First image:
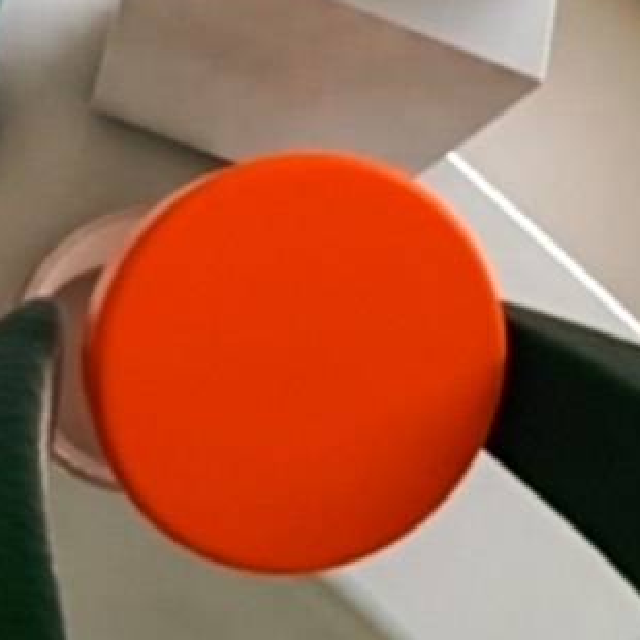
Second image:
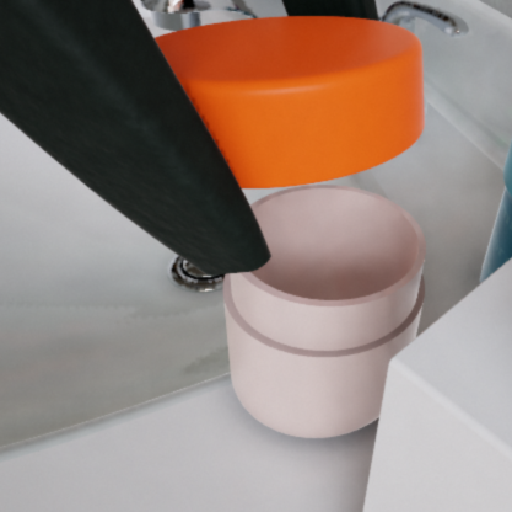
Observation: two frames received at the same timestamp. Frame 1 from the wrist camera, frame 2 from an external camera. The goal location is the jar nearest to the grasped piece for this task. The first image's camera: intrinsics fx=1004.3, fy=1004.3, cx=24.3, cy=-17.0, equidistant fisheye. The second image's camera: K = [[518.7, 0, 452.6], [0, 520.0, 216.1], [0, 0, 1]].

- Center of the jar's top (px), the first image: x=162, y=345
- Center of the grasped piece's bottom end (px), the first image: x=276, y=355
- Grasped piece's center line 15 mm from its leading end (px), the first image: x=306, y=367
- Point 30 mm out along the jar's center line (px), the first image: x=194, y=325
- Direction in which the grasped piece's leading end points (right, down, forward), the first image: [-0.01, 0.26, 0.97]
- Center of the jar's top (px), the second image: x=331, y=237
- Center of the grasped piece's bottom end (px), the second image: x=293, y=127
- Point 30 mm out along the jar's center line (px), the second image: x=338, y=135
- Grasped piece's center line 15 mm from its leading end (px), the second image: x=281, y=54
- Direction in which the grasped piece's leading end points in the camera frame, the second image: [0.00, 0.85, 0.52]
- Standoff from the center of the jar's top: 35 mm
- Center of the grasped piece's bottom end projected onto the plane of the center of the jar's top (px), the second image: x=292, y=254
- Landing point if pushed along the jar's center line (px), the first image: x=223, y=373
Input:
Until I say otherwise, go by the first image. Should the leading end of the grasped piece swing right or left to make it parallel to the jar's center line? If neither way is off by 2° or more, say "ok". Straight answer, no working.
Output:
ok
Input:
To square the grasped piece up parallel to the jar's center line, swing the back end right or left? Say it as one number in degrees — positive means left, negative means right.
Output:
-1
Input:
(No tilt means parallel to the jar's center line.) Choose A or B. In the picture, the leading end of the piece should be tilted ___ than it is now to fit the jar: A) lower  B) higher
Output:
A
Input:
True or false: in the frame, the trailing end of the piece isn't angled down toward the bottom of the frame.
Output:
False
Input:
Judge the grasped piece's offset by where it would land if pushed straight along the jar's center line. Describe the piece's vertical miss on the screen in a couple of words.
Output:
Too far down
